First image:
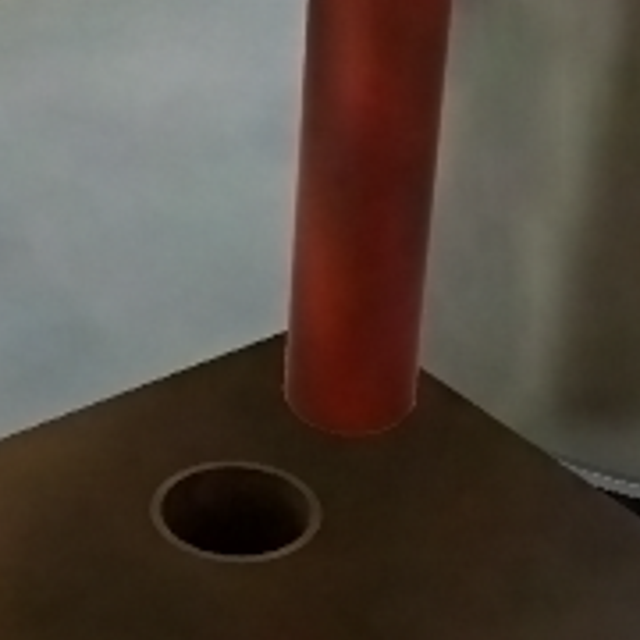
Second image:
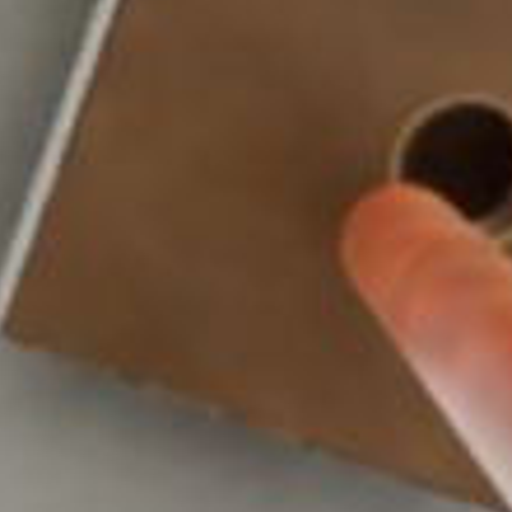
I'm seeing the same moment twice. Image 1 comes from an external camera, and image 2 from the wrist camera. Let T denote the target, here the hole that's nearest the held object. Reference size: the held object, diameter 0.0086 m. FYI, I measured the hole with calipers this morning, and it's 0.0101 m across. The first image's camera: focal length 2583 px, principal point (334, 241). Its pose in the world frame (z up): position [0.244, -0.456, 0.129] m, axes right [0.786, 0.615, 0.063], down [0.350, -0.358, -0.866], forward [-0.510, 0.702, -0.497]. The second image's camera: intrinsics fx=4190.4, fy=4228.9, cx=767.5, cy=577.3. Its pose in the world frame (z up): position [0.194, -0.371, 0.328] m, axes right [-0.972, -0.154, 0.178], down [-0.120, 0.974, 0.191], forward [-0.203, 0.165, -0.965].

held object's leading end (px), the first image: (349, 399)
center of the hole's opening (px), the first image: (236, 510)
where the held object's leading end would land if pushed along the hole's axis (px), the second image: (390, 231)
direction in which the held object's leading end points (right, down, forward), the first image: [-0.06, 0.85, 0.52]
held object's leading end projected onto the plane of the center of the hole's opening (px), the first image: (340, 509)
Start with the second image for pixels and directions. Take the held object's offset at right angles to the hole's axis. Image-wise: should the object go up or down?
Up
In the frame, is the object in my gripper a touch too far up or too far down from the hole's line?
down
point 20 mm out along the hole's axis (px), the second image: (501, 203)
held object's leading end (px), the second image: (402, 246)
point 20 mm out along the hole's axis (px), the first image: (250, 250)
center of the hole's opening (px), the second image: (469, 173)
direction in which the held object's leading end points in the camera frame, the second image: [-0.17, -0.17, 0.97]
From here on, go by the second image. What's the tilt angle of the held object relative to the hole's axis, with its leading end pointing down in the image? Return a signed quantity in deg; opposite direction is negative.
+1
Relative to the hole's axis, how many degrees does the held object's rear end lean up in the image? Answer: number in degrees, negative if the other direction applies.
+1
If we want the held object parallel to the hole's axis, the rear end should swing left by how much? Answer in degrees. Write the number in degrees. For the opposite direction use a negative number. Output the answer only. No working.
-1
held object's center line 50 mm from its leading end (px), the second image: (473, 324)
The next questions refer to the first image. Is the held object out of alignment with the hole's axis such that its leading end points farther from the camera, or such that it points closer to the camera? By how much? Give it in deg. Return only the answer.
farther, 2 deg
